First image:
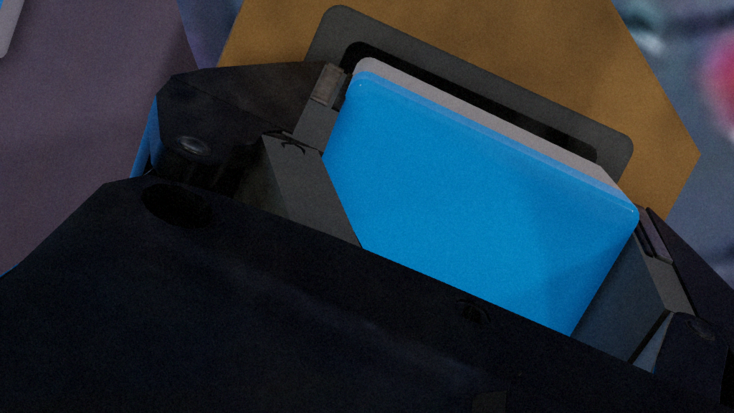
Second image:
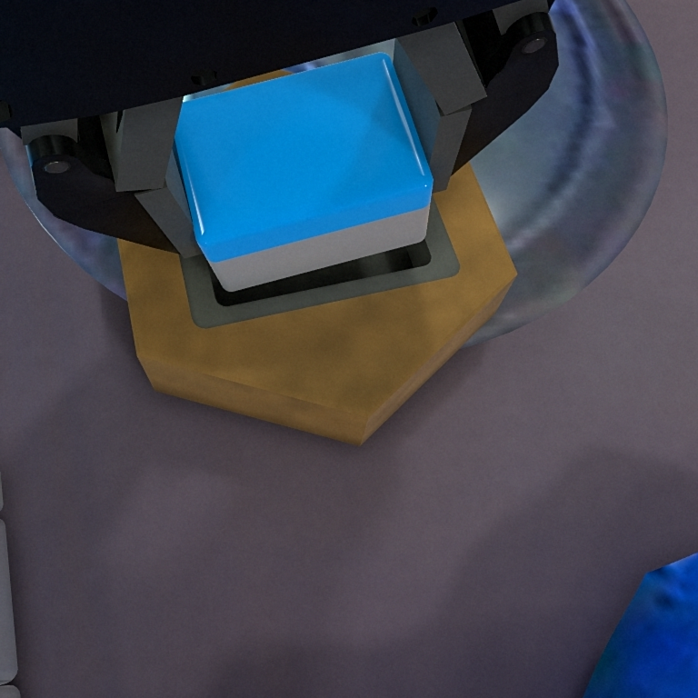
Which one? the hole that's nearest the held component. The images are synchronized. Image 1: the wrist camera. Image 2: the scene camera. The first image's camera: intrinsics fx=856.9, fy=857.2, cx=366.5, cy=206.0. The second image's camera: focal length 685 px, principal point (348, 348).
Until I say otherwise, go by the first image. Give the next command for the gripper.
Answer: Swing the held component's tail end 9.7 deg right, pivoting on its leading end. Then push it straight in.

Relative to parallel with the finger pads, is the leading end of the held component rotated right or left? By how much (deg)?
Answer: 0.1 deg right
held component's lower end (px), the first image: (443, 195)
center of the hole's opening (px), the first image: (436, 189)
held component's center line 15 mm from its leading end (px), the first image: (447, 220)
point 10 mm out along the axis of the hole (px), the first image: (447, 203)
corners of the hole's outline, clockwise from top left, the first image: (351, 36), (602, 150), (511, 324), (266, 229)
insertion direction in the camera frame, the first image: [-0.13, -0.28, 0.95]
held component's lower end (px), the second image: (309, 204)
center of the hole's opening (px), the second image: (308, 218)
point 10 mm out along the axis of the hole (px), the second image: (309, 195)
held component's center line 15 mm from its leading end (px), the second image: (302, 172)
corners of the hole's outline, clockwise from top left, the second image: (187, 175), (388, 141), (434, 263), (217, 308)
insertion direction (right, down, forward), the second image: [-0.07, 0.41, 0.91]
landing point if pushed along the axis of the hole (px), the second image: (308, 217)
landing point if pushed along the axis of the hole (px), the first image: (437, 188)
